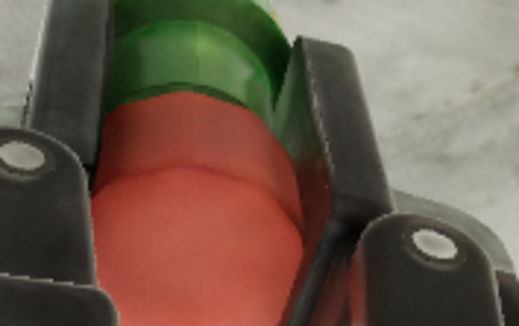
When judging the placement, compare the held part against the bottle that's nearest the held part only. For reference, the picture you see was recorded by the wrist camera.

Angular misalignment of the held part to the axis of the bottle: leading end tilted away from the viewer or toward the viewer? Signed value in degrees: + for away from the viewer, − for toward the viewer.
4
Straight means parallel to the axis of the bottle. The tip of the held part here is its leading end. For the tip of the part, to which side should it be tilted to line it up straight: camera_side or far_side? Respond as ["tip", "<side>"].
["tip", "camera_side"]
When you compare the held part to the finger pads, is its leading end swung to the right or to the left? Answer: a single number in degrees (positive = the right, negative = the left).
0
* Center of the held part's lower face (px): (180, 191)
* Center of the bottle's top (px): (178, 164)
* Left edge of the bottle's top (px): (82, 166)
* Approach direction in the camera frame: [0.02, -0.52, 0.86]
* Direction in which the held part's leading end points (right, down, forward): [0.01, -0.45, 0.89]
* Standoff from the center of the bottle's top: 4 mm
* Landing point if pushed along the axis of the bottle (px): (180, 168)
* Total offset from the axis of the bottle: 0 mm
